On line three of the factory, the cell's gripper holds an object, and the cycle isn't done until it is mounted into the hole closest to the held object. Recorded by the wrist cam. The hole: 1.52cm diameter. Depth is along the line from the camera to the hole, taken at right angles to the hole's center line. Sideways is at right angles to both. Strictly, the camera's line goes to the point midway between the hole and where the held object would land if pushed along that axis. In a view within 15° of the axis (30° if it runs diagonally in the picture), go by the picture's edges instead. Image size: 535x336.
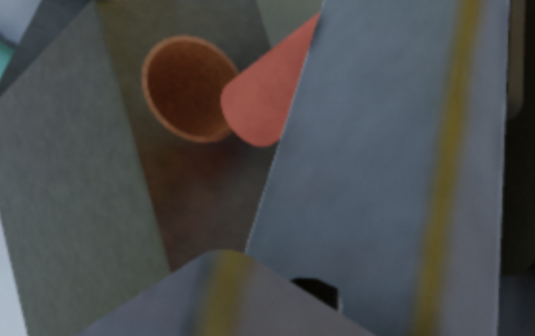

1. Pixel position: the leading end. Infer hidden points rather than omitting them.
[249, 114]
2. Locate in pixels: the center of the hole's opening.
[195, 88]
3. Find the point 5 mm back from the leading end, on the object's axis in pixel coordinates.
[271, 97]
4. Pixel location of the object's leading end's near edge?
[230, 130]
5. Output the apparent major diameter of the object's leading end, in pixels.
75
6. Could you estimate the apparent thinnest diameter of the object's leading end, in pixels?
46
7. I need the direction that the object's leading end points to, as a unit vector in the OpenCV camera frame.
[-0.72, 0.54, 0.44]
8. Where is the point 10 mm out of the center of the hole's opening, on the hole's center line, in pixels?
[229, 59]
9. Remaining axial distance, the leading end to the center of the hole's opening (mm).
5.7 mm
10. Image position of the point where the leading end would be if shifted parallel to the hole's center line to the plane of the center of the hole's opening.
[229, 129]
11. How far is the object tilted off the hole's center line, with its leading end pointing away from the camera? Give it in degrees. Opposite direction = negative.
-14
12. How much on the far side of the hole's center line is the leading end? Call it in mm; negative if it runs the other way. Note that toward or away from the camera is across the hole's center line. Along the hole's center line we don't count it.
0.1
